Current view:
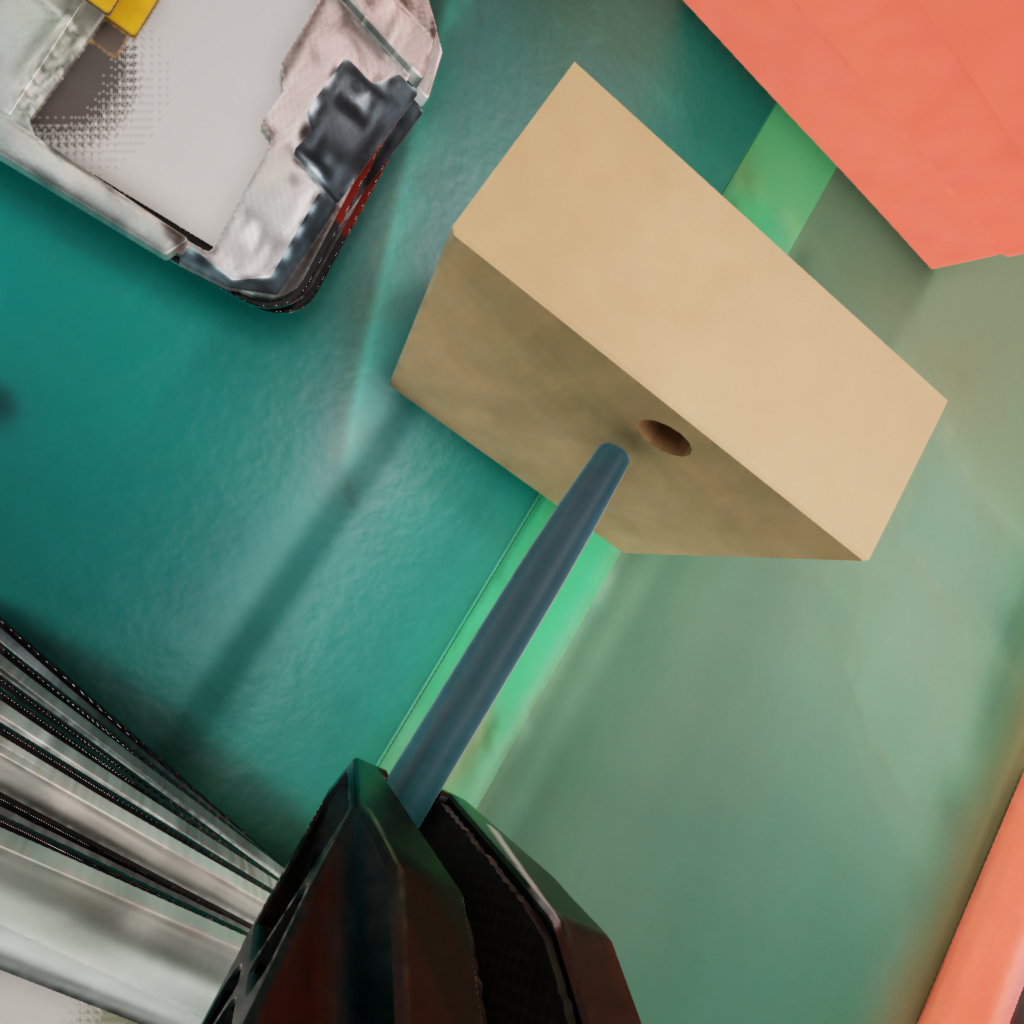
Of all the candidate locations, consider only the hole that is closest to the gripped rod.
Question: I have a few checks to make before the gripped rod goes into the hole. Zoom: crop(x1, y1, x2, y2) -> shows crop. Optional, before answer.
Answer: crop(440, 370, 730, 660)
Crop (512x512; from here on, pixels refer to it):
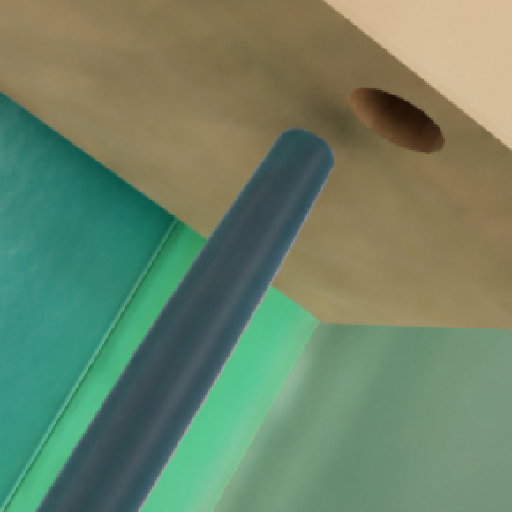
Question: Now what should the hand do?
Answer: Shift the gripped rod 5 mm right and 4 mm closer to the camera. Then push it straight in.
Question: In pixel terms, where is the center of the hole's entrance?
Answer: [395, 120]
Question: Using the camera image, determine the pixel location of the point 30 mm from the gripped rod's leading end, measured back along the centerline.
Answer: [123, 453]
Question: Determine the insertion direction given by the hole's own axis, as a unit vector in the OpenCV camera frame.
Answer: [0.53, -0.83, 0.20]
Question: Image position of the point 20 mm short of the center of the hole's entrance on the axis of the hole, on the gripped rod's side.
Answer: [268, 333]
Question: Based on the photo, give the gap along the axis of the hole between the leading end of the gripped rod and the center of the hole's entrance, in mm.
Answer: 3 mm
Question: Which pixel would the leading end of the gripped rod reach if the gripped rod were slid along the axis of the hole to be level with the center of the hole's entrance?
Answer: [332, 108]
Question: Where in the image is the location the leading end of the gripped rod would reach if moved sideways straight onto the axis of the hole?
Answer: [375, 153]
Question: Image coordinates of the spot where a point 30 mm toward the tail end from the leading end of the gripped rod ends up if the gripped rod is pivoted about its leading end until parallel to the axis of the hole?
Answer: [121, 451]
